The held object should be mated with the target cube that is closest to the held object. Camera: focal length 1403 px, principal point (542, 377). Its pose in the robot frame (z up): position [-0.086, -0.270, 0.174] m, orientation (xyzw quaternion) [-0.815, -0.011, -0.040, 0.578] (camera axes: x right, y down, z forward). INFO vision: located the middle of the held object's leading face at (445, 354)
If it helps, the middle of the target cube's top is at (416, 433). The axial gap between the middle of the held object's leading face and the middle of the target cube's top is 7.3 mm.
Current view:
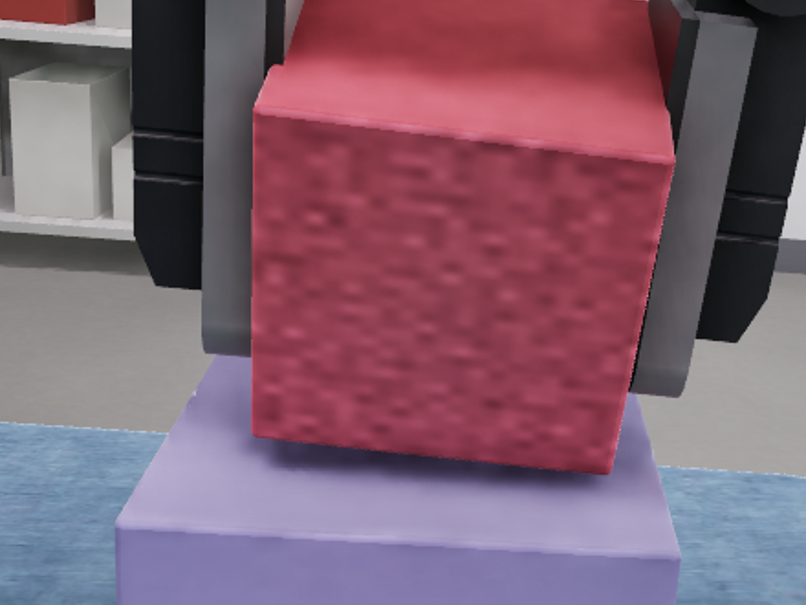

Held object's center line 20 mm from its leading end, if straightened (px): (455, 166)
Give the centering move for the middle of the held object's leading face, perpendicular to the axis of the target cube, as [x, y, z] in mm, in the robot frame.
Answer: [-2.4, -4.7, 0.0]
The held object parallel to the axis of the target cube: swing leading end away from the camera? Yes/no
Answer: No
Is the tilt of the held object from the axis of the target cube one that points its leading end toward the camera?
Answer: No
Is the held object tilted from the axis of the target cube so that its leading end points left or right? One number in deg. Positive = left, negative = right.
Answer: 2
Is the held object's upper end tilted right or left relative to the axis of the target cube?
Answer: Right
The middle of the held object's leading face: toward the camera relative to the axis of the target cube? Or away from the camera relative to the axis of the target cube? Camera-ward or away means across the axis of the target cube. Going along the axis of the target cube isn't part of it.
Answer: Away
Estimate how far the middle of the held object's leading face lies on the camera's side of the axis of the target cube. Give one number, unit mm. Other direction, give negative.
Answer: -4.7
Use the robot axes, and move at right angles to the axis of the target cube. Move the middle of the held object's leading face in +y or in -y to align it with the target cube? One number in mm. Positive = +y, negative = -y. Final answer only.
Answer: -4.7
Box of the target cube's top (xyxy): [109, 343, 685, 555]
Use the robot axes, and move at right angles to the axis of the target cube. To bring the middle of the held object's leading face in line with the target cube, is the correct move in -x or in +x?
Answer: -x
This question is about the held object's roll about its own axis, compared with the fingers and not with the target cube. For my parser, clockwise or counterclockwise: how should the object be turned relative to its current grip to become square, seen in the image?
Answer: counterclockwise
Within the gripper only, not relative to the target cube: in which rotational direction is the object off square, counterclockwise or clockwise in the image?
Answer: Clockwise
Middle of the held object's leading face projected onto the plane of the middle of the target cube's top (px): (441, 418)
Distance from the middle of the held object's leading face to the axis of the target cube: 5.3 mm
